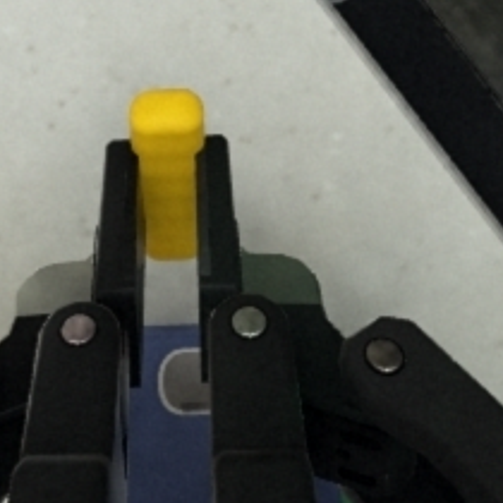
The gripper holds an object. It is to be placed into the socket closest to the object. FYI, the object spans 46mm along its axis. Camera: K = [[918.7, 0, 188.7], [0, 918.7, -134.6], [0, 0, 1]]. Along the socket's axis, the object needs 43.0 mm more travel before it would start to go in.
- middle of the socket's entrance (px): (200, 380)

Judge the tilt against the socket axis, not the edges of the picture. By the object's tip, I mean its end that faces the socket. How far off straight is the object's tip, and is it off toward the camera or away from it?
2°, toward the camera
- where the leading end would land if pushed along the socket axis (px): (178, 344)
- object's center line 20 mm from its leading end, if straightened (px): (171, 191)
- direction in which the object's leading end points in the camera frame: [0.02, 0.81, 0.58]

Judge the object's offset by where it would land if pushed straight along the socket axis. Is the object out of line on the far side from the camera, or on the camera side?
On the far side from the camera, 8.4 mm.

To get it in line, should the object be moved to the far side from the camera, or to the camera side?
To the camera side, 8.4 mm.
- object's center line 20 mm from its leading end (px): (170, 188)
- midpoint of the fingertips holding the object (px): (169, 172)
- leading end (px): (173, 246)
